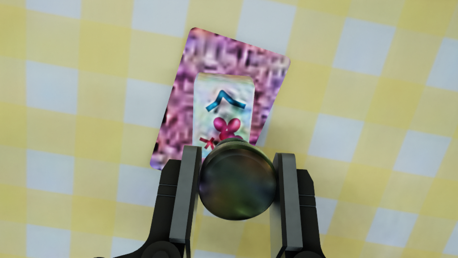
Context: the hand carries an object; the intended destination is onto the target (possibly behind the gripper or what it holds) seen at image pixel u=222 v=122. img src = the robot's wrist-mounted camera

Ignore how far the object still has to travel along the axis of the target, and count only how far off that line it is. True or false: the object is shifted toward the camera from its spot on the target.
False
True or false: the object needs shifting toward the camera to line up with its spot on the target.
True
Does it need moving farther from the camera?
No.
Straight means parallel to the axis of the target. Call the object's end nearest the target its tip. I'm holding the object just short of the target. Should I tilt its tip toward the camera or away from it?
Toward the camera.
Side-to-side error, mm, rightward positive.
5.3 mm
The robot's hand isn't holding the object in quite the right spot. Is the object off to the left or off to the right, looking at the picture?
It's off to the right.
